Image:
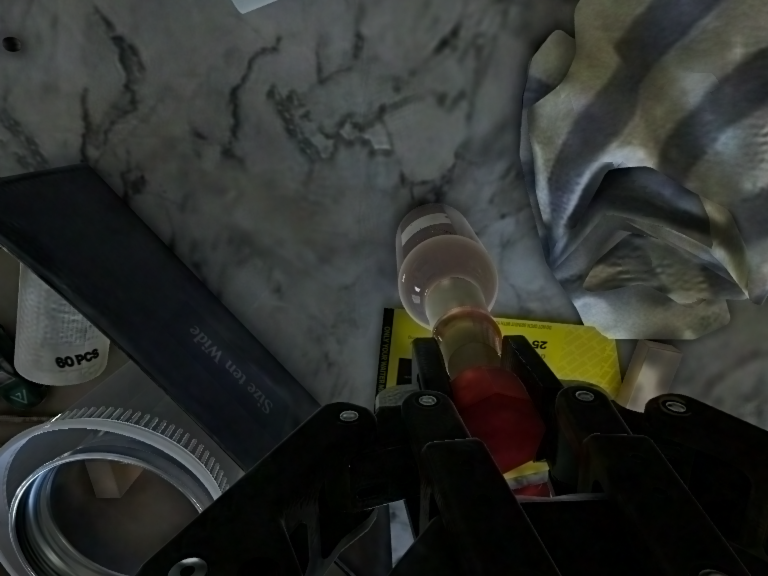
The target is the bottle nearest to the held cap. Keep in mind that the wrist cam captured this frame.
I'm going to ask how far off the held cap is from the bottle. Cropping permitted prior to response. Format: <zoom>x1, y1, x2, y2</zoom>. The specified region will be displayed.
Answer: <zoom>350, 240, 560, 450</zoom>
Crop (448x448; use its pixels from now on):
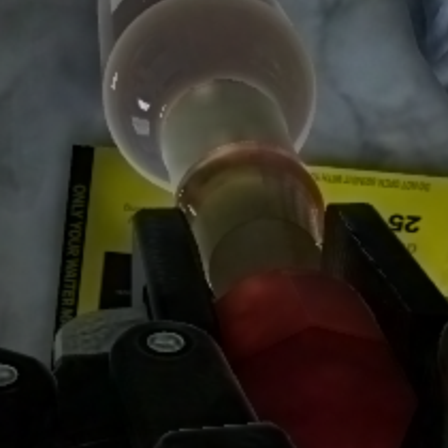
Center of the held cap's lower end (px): (286, 350)
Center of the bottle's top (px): (265, 270)
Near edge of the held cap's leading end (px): (261, 272)
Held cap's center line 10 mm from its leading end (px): (306, 394)
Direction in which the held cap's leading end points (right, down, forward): [-0.05, -0.32, 0.95]
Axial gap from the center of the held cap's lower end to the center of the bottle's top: 34.2 mm
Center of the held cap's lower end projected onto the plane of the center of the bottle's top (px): (250, 233)
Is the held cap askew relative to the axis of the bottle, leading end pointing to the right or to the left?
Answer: Left
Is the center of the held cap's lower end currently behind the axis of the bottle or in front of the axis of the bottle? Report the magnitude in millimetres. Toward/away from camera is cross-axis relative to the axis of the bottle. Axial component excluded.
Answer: In front, 6.8 mm
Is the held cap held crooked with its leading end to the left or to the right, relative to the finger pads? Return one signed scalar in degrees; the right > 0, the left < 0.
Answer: 0
